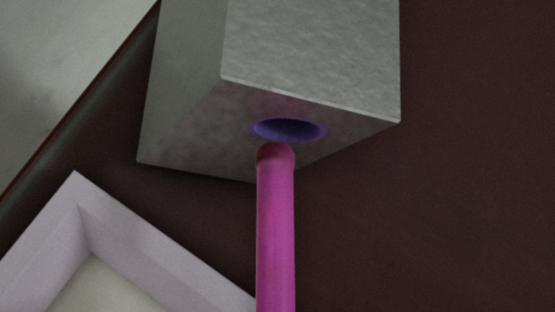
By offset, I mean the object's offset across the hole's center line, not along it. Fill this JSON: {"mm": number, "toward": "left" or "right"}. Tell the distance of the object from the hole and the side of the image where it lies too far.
{"mm": 2, "toward": "left"}

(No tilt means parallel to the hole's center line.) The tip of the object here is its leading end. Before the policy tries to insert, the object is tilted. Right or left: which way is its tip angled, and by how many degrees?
Left, 4 degrees

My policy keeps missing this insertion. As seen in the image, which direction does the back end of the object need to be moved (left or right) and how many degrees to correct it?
Left, 4 degrees

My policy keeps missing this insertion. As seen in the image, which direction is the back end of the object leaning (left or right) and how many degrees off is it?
Right, 4 degrees

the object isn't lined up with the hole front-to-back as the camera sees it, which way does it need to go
forward, toward the camera
